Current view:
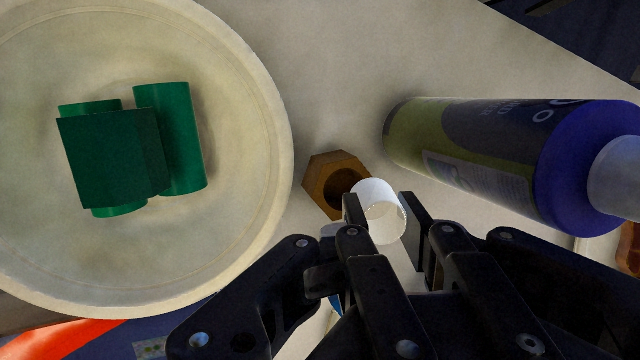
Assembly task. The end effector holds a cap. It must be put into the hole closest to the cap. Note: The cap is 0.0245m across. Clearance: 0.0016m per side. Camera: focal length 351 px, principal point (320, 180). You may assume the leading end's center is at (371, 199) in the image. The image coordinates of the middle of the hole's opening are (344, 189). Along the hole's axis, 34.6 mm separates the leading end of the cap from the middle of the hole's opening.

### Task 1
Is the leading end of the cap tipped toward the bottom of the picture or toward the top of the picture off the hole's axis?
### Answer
Up
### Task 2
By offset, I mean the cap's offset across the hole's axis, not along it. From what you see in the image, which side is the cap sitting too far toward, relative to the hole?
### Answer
The right
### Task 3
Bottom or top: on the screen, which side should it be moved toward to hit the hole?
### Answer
bottom
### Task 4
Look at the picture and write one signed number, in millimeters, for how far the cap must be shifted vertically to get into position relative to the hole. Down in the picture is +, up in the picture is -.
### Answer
+3.7 mm
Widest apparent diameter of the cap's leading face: 47 px
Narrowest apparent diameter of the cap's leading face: 43 px
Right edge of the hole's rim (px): (365, 188)
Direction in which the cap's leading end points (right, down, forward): [-0.04, -0.28, 0.96]
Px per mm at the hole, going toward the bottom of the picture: 1.6
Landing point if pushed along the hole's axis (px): (349, 183)
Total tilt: 13°
